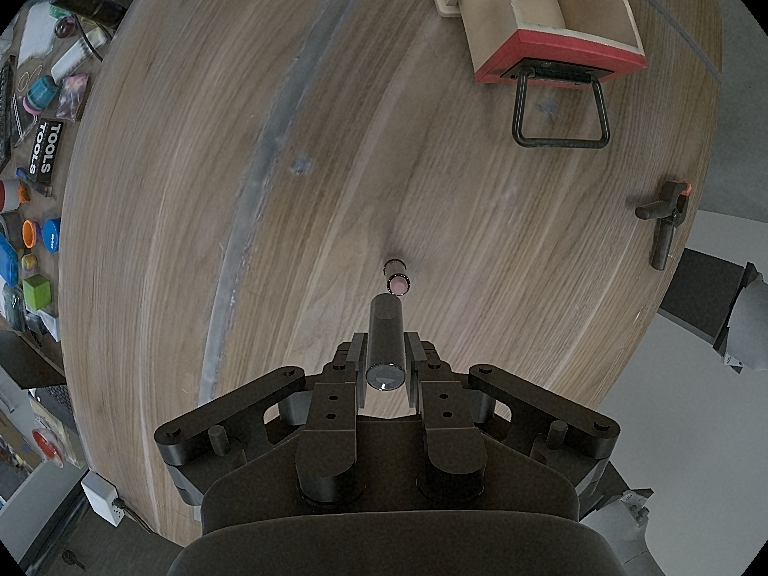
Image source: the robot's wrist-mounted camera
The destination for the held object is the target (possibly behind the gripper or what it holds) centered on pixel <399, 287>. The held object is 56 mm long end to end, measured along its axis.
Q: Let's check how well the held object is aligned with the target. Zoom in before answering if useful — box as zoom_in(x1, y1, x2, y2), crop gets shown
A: zoom_in(350, 250, 450, 350)
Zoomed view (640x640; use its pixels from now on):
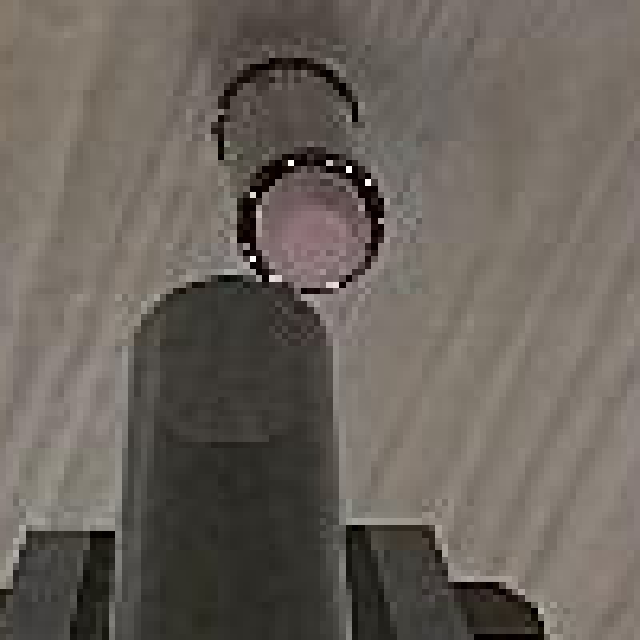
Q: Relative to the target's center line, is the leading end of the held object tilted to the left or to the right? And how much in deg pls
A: right, 4°
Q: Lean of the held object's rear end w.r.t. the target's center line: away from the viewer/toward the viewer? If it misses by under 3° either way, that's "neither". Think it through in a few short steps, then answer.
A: If it were straight, the held object would be seen about 21° from end-on
It's seen about 34° from end-on
Its rear end leans 34 - 21 = 13° away from the viewer, so its leading end points toward the viewer
So: away
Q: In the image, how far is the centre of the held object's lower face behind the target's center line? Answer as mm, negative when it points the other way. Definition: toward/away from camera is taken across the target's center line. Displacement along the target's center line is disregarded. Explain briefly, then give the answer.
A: Leading end at (231, 362), target at (315, 243)
Gap along the axis ≈ 25.2 mm
Pushed straight on, it lands at (222, 276)
Its miss has a component of 17.0 px away from the viewer
Scale that way ≈ 9.33 px/mm
Offset = 17.0 / 9.33 = 1.8 mm
So: 1.8
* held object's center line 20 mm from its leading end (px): (231, 497)
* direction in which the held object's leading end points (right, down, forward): [0.01, -0.51, 0.86]
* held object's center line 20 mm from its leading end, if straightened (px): (239, 449)
